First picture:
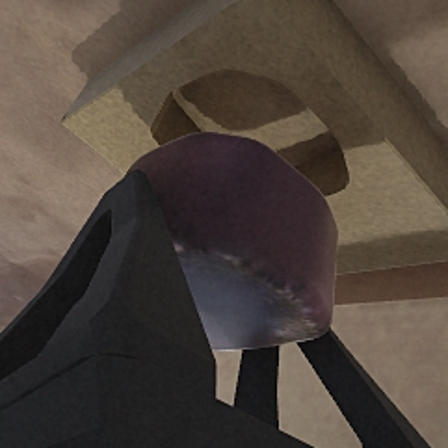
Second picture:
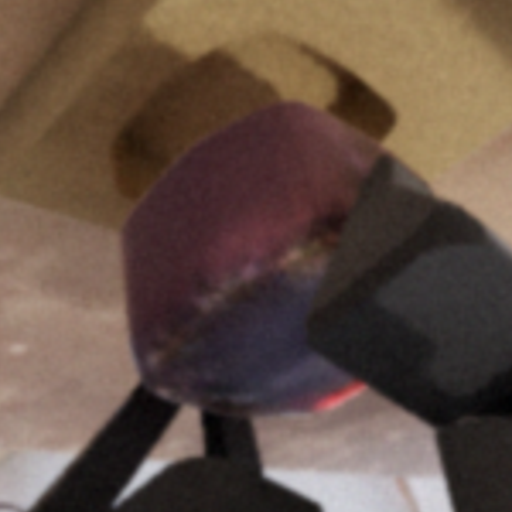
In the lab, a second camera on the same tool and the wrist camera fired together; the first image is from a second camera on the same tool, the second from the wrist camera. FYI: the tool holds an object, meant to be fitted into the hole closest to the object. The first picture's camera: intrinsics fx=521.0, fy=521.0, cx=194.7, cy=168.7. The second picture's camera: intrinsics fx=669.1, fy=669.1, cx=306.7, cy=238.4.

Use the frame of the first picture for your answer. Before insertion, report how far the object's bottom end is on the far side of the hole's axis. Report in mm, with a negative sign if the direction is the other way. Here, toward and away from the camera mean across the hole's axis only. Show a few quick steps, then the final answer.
The first picture: leading end at [225, 205], hole at [244, 153]
The second picture: leading end at [278, 216], hole at [259, 147]
Let g be the gap along the axis, d the offset away from the first picture's camera, and s the offset to the right in the first picture
s ≈ 0.3 mm
In the first picture it looks 17.5 mm out along the axis: 0.79 g + 0.62 d = 17.5
In the second picture it looks -0.4 mm across the axis (right is positive): 0.94 d + 0.35 s = -0.4
Solving: g = 22.6 mm, d = -0.5 mm
=> -0.5

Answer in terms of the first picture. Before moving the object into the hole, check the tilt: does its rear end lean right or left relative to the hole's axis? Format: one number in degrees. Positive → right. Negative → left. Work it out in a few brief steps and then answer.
Leading end at [225, 205]
30 mm back along its center line: [205, 290]
If it were straight, that would be at [193, 288]
The difference has a component of 12.2 px right
At about 3.5 px/mm, that's 12.2 / 3.5 = 3.5 mm
Its rear end leans asin(3.5 / 30) = 7° that way, so its leading end points left
=> +7

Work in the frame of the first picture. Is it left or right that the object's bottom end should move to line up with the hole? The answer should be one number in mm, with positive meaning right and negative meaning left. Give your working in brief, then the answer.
Leading end at [225, 205], hole at [244, 153]
Gap along the axis ≈ 22.6 mm
Pushed straight in, it lands at [245, 153]
Its miss has a component of 0.8 px right
Scale that way ≈ 2.91 px/mm
Offset = 0.8 / 2.91 = 0.3 mm
=> -0.3
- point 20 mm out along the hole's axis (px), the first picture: [226, 199]
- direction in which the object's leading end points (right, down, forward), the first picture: [0.22, -0.77, 0.60]
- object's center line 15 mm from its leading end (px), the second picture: [294, 264]
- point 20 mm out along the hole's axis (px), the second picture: [278, 208]
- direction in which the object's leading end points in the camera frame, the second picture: [-0.26, -0.73, 0.63]
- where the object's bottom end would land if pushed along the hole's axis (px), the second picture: [257, 146]
